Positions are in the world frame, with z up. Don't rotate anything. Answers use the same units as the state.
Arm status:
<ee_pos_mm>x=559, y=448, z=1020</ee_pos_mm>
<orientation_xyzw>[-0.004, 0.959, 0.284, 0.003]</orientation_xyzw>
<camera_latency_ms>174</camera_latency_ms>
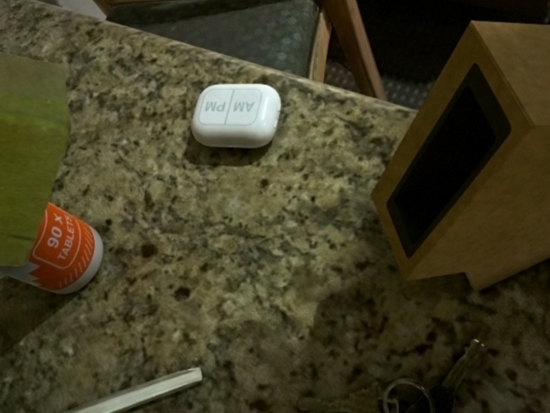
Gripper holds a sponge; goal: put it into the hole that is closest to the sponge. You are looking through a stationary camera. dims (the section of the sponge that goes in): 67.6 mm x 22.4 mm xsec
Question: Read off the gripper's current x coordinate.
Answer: 559 mm

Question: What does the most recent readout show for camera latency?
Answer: 174 ms
